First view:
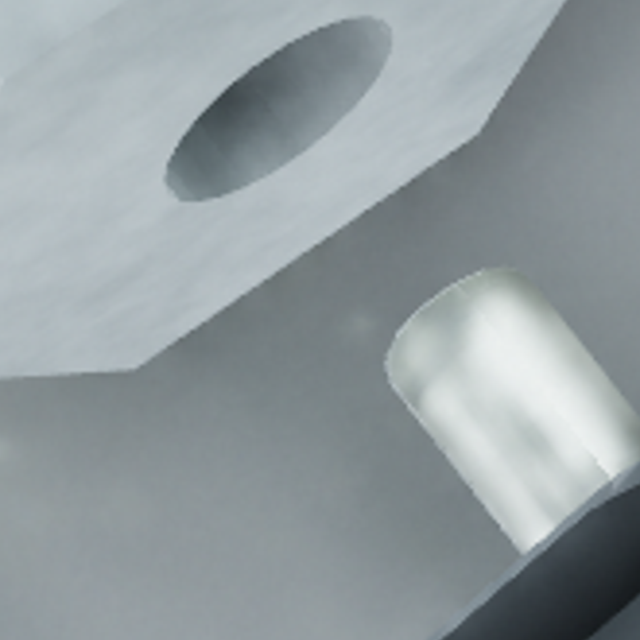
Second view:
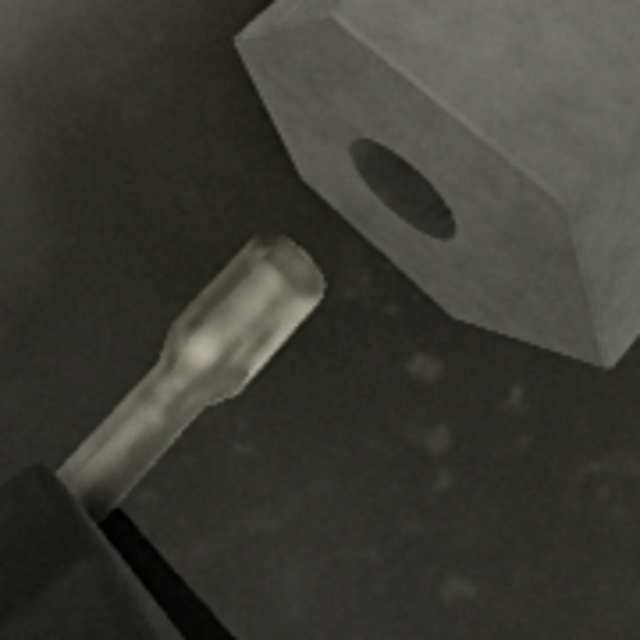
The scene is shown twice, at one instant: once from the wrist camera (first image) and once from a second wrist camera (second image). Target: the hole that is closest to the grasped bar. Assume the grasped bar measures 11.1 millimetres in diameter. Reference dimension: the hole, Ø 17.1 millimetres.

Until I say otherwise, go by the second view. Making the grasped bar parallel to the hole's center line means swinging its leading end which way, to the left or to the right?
Right

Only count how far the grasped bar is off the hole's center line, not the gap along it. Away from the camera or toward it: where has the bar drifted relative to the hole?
Away from it

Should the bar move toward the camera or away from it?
toward

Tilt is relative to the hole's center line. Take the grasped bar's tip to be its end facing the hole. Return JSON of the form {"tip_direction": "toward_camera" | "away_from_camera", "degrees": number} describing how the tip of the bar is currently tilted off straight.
{"tip_direction": "away_from_camera", "degrees": 3}

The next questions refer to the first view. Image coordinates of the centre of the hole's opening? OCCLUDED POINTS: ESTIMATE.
[280, 111]

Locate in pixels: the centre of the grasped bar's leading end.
[448, 315]

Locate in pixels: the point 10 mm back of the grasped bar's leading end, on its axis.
[543, 436]

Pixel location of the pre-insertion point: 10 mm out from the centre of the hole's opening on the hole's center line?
[380, 237]

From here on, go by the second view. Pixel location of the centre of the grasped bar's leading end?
[295, 257]

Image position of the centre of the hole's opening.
[400, 189]

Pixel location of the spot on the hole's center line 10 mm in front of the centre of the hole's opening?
[347, 243]

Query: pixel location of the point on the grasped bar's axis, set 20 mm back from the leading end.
[187, 377]

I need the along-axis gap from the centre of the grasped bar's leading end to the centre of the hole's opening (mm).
15.0

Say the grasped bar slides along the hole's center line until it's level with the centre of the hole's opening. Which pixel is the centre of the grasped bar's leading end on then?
[374, 178]

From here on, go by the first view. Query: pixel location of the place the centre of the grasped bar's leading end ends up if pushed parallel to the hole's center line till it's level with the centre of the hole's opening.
[302, 130]

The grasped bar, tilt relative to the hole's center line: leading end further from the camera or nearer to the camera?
Further

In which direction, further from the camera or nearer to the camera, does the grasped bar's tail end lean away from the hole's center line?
Nearer
